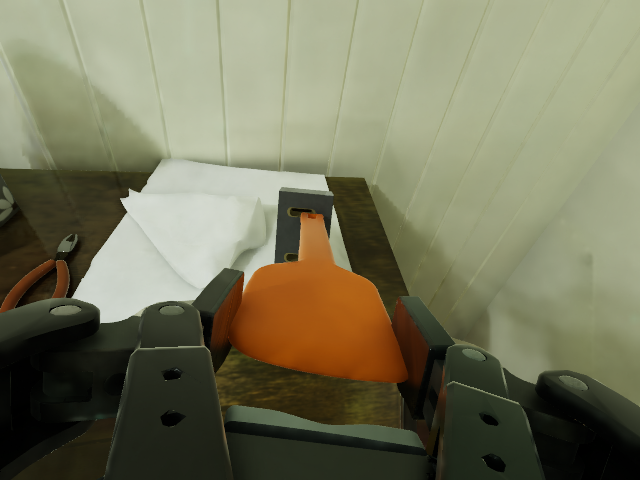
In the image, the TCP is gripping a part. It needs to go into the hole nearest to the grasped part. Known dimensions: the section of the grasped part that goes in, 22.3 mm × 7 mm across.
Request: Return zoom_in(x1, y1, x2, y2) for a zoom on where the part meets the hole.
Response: zoom_in(260, 170, 360, 270)
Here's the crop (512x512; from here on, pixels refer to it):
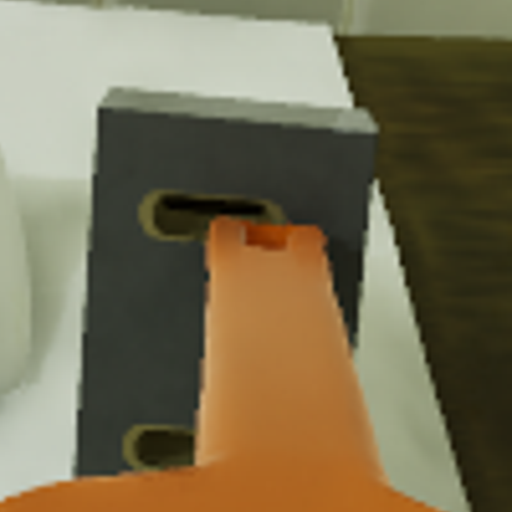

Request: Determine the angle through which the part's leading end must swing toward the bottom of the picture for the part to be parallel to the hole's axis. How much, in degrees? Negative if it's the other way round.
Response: -1

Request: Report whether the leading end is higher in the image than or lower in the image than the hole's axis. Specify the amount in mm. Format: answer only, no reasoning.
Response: Lower, 3.1 mm

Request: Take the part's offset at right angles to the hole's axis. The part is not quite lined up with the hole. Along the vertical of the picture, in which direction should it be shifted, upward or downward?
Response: Upward

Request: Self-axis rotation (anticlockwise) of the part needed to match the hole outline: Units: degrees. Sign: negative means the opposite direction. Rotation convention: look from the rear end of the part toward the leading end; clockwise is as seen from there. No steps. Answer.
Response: 1
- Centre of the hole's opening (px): (212, 219)
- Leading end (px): (266, 236)
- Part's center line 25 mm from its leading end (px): (268, 260)
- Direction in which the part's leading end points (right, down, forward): [-0.03, -0.24, 0.97]

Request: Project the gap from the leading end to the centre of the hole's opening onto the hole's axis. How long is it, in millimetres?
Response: Hard to tell when looking along the axis: about 0 to 18 mm. A look from the side would help.
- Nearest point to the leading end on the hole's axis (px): (212, 220)
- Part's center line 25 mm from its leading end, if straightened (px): (268, 262)
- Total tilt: 1°
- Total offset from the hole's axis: 10.9 mm
